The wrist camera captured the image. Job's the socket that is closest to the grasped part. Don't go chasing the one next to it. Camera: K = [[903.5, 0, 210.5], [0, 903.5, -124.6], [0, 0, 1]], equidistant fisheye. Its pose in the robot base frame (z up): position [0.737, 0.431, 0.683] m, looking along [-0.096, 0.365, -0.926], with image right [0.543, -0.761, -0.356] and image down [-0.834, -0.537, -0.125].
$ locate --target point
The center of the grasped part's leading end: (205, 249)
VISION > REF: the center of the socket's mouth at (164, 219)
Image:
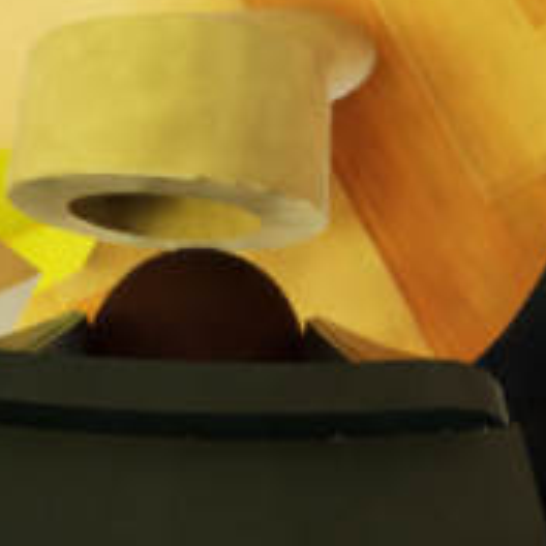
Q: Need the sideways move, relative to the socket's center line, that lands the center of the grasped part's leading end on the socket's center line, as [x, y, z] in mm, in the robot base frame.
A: [-6.1, 6.5, -0.4]
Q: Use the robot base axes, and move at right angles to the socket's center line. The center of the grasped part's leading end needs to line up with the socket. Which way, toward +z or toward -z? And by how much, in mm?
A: 0.4 mm -z
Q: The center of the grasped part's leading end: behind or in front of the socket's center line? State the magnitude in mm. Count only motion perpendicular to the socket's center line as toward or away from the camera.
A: Unclear from this view: somewhere between 13.0 mm in front and 1.0 mm in front. I'd look again from closer, or from another side.
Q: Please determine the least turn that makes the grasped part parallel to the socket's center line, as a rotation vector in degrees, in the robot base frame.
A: [0, 0, 1]
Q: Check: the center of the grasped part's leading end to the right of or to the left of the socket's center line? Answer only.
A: right
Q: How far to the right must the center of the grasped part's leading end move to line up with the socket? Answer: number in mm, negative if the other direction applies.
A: -7.9
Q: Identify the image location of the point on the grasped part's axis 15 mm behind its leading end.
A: (198, 329)
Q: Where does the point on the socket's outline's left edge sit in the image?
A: (67, 209)
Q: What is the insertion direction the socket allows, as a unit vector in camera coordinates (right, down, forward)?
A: [0.07, -0.82, 0.57]
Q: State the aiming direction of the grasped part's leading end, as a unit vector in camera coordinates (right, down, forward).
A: [0.08, -0.82, 0.57]
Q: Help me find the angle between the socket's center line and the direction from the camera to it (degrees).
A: 77
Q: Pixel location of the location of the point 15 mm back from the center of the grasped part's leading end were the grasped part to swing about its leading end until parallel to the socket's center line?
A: (199, 329)
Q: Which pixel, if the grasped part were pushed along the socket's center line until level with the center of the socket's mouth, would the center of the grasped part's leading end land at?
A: (207, 217)
